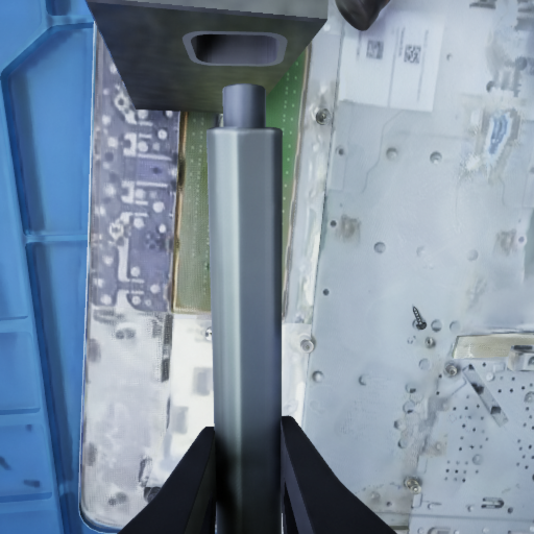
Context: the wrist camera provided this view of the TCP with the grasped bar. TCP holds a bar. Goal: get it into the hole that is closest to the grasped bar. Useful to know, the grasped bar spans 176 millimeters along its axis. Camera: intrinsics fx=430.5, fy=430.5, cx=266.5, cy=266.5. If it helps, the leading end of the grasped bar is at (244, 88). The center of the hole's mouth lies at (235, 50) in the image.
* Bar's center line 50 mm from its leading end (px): (246, 304)
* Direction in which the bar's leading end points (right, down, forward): [0.00, -0.99, -0.16]
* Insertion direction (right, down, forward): [0.00, -0.99, -0.14]
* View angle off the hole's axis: 71.4 degrees
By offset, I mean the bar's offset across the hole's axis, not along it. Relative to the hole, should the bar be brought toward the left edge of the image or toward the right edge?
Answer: It should be brought toward the left edge.
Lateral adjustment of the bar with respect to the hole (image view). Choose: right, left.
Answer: Left
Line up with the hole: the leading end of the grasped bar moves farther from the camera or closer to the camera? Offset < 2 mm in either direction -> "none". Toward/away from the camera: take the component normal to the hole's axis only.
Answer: none
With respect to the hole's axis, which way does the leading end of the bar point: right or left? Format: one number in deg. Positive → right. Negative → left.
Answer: -0.4
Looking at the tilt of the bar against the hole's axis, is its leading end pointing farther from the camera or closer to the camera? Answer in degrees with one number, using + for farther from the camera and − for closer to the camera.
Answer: -1.2
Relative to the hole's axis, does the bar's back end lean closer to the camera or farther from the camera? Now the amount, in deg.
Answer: Farther, 1.2 degrees
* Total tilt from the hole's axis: 1.2 degrees
